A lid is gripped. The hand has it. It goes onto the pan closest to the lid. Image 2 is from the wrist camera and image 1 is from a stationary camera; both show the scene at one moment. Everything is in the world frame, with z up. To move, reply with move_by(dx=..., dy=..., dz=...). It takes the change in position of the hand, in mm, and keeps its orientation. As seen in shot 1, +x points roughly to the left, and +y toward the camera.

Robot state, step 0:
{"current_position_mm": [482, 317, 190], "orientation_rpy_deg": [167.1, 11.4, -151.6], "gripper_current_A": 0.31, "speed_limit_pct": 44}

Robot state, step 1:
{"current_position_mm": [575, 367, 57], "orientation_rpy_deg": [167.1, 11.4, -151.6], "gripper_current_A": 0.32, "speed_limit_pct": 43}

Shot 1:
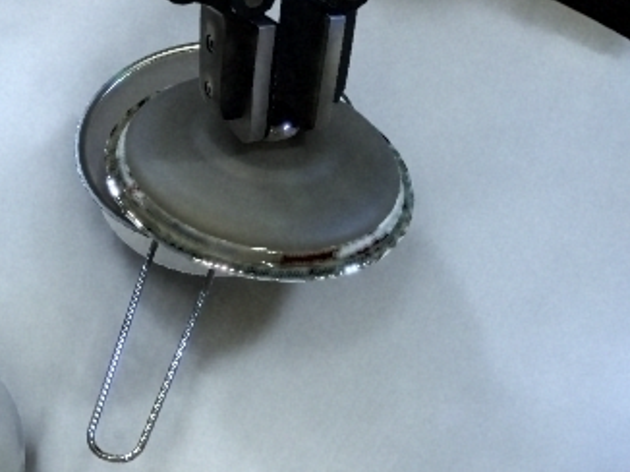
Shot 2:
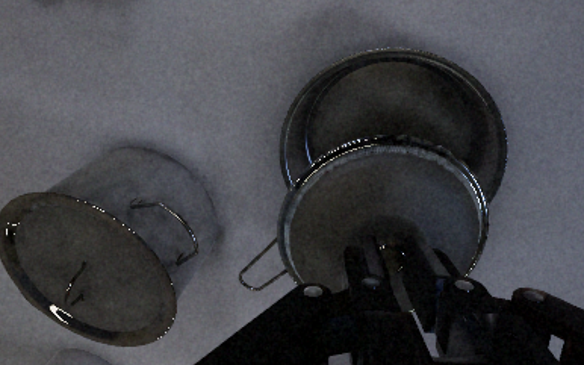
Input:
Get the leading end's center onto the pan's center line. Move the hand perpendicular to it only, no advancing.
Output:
move_by(dx=16, dy=-25, dz=0)
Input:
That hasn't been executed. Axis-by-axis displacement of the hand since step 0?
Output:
[93, 50, -133]
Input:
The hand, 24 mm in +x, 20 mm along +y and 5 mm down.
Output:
move_by(dx=24, dy=20, dz=-5)
